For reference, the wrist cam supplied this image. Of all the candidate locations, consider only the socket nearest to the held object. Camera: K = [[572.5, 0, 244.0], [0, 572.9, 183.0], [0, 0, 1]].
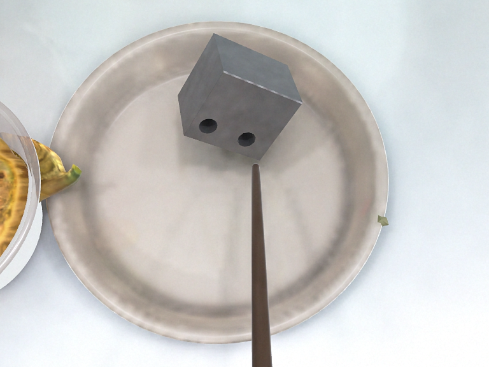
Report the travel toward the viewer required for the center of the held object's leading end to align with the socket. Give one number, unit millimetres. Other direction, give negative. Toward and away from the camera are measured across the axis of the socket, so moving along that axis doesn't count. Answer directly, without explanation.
-1.6

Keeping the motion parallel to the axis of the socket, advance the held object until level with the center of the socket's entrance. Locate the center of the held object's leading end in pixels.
[247, 136]

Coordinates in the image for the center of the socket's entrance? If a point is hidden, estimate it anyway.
[246, 139]

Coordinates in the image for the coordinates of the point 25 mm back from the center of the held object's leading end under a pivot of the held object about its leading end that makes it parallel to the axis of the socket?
[265, 201]

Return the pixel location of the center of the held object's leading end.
[255, 165]

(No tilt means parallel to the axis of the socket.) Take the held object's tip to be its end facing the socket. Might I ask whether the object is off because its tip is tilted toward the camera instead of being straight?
No

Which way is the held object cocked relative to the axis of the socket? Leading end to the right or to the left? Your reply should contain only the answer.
right

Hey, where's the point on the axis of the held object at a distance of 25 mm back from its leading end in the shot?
[256, 194]

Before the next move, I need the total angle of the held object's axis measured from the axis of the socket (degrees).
14.3°
